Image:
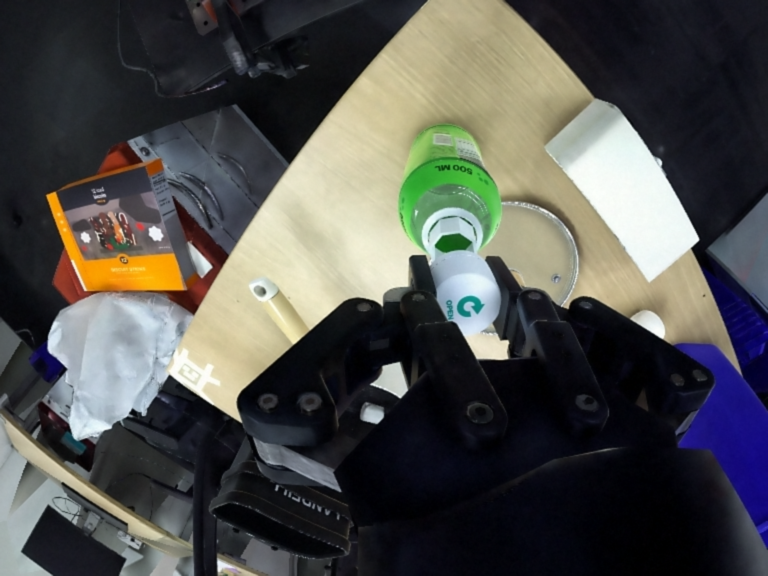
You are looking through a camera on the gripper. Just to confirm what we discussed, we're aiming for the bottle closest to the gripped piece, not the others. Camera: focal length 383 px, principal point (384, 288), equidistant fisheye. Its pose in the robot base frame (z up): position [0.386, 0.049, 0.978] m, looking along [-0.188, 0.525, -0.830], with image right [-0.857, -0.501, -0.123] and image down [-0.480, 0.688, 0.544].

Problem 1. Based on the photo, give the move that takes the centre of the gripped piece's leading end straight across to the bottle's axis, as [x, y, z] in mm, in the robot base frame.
[0.9, 0.2, 0.0]

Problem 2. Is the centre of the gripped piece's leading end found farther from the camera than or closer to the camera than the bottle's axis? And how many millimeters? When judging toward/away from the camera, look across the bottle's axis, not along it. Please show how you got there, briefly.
Leading end at (457, 281), bottle at (453, 252)
Gap along the axis ≈ 25.5 mm
Pushed straight on, it lands at (455, 253)
Its miss has a component of 0.8 px farther from the camera
Scale that way ≈ 1.81 px/mm
Offset = 0.8 / 1.81 = 0.4 mm
Answer: farther, 0.4 mm

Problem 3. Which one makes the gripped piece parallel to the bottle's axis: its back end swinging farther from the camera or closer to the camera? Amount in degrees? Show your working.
If it were straight, the gripped piece would be seen about 32° from end-on
It's seen about 31° from end-on
Its back end leans 32 - 31 = 1° closer to the camera, so its leading end points farther from the camera
Answer: farther, 1 deg

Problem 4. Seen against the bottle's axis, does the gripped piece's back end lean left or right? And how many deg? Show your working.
Leading end at (457, 281)
20 mm back along its center line: (466, 306)
If it were straight, that would be at (459, 308)
The difference has a component of 6.8 px right
At about 2.55 px/mm, that's 6.8 / 2.55 = 2.7 mm
Its back end leans asin(2.7 / 20) = 8° that way, so its leading end points left
Answer: right, 8 deg
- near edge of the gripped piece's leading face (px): (455, 249)
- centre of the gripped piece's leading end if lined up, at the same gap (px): (455, 280)
